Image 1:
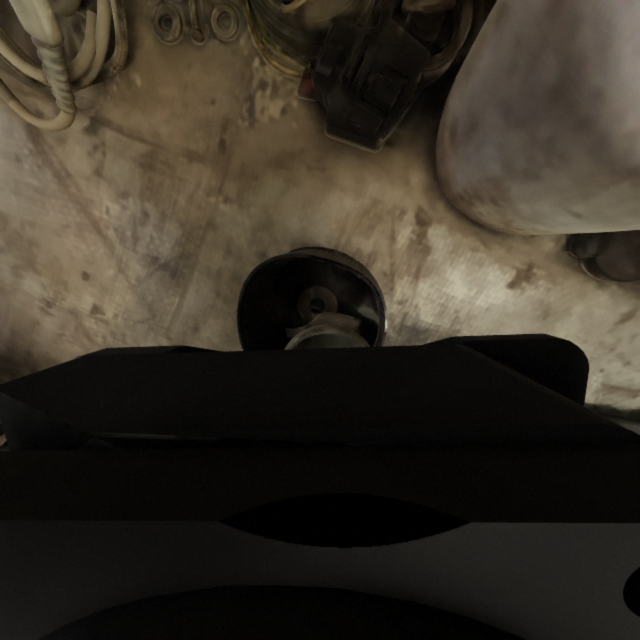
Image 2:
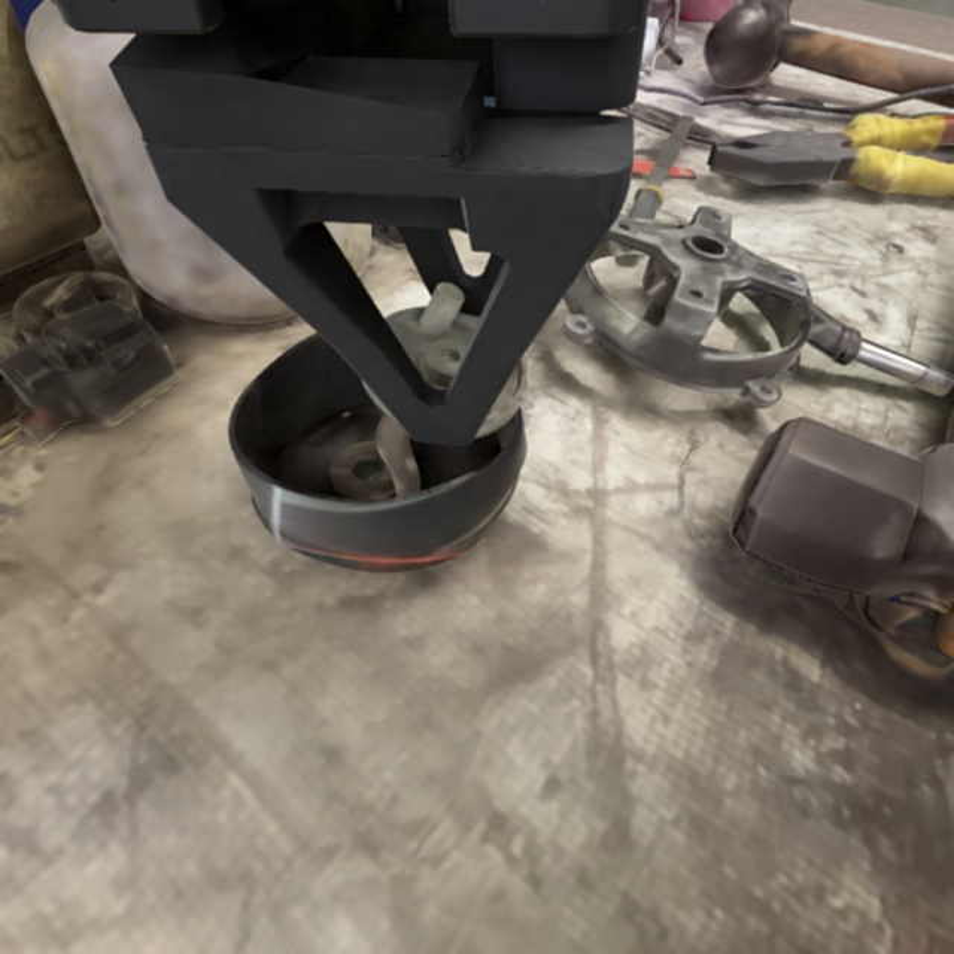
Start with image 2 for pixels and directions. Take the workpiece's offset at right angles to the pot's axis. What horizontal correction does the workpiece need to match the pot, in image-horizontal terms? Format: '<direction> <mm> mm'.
left 17.6 mm
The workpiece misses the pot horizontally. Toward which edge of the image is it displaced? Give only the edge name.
right
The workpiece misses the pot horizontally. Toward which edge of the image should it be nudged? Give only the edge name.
left
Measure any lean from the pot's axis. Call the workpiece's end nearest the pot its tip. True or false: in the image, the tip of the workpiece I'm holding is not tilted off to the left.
False
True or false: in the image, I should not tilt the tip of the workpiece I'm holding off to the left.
True
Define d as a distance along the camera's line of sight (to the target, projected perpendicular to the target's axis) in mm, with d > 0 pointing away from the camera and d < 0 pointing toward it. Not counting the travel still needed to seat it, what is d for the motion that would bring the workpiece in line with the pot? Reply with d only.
-4.6
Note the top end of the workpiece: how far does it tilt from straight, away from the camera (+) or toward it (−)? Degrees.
-4.0°
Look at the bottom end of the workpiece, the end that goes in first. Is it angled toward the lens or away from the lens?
away
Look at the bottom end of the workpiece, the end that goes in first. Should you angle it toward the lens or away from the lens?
toward
